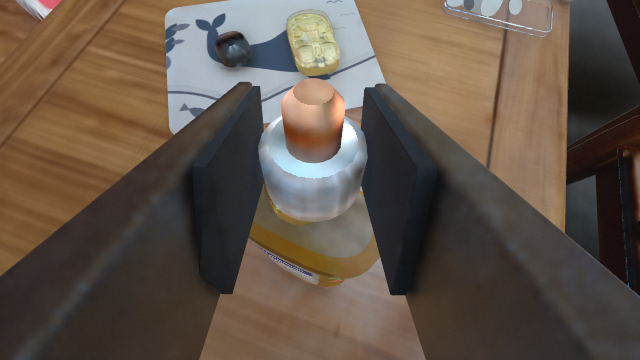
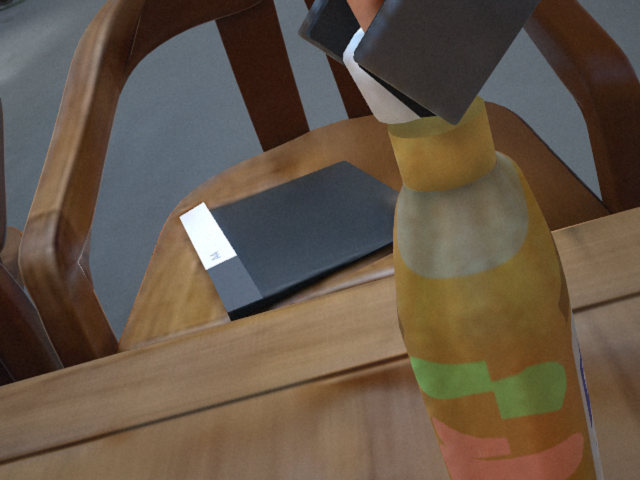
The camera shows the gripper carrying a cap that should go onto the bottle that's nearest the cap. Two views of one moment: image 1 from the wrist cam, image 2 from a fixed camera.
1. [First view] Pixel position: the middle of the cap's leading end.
(313, 179)
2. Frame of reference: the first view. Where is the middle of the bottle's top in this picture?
(298, 179)
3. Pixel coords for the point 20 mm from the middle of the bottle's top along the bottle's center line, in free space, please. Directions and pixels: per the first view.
(295, 154)
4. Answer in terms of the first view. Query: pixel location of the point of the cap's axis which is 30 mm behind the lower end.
(313, 111)
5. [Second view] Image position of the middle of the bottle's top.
(435, 114)
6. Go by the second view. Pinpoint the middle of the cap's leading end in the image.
(427, 85)
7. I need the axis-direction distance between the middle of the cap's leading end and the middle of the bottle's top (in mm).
5.9 mm
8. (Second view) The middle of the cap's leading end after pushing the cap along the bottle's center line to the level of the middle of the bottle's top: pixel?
(433, 106)
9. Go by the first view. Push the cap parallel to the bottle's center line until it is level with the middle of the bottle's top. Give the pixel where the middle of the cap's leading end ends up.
(313, 185)
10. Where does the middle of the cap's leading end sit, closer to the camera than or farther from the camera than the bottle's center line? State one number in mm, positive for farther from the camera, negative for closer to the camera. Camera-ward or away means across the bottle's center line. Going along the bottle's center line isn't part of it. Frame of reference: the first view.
-2.5
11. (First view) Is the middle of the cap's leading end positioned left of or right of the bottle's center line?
right
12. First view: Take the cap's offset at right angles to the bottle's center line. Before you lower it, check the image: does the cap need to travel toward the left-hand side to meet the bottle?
Yes
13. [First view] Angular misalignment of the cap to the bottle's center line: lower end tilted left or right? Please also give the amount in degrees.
left, 1°
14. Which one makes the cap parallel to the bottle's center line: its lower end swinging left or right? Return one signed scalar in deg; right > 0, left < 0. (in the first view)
1
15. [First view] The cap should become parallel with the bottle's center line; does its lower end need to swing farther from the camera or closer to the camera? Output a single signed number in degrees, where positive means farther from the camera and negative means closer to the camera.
12
